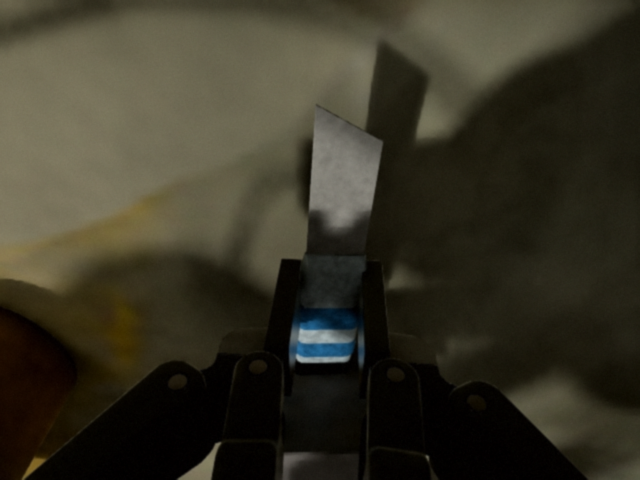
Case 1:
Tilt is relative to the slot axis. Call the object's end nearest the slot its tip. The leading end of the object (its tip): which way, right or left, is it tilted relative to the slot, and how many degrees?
Left, 9.6°
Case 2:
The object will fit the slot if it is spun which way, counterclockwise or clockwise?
clockwise
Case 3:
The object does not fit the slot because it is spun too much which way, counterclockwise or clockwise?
counterclockwise
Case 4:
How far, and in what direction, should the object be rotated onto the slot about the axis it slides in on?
5.4 degrees clockwise
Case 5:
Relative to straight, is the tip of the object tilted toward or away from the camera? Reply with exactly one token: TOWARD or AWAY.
AWAY
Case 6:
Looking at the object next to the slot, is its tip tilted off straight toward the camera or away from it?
Its tip is tilted off away from the camera.
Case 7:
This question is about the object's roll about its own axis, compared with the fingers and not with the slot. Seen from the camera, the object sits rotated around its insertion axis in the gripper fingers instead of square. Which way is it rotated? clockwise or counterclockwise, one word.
counterclockwise
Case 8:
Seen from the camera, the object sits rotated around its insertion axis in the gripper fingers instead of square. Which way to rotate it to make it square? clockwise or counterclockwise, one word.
clockwise
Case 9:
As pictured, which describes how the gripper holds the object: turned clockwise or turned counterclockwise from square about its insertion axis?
It's held turned counterclockwise from square.
